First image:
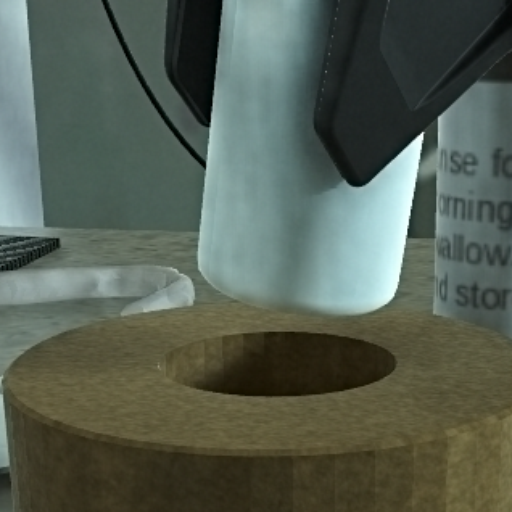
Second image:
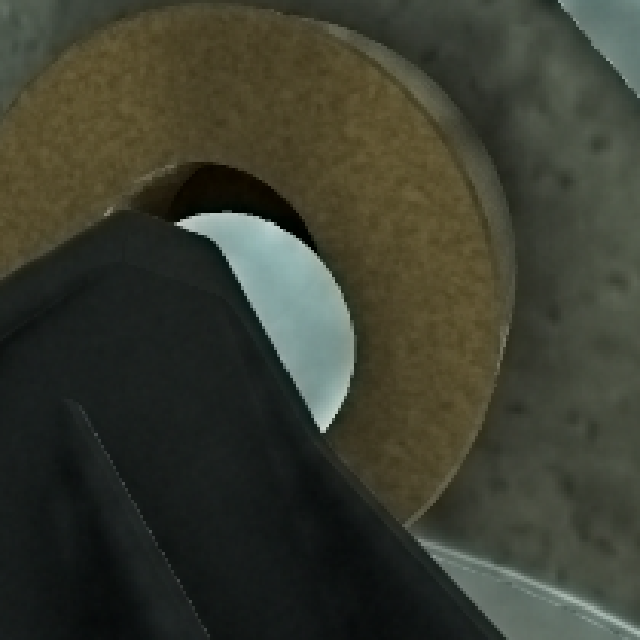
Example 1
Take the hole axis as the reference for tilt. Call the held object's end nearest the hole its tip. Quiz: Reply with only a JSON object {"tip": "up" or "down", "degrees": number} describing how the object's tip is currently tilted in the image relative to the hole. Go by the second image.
{"tip": "up", "degrees": 8}
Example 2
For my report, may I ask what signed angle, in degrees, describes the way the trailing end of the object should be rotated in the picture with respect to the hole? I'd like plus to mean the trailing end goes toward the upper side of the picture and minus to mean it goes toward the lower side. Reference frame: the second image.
+8°
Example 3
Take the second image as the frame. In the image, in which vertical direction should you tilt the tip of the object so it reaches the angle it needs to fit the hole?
Down
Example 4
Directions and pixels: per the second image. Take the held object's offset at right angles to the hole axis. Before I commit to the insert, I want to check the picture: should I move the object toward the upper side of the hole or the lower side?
Move it toward the upper side in the picture.
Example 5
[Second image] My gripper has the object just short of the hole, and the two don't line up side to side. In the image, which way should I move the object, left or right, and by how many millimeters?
Left, 9 mm
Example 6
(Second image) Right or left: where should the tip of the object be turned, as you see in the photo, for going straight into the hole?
left
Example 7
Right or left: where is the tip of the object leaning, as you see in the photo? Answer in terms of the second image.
right
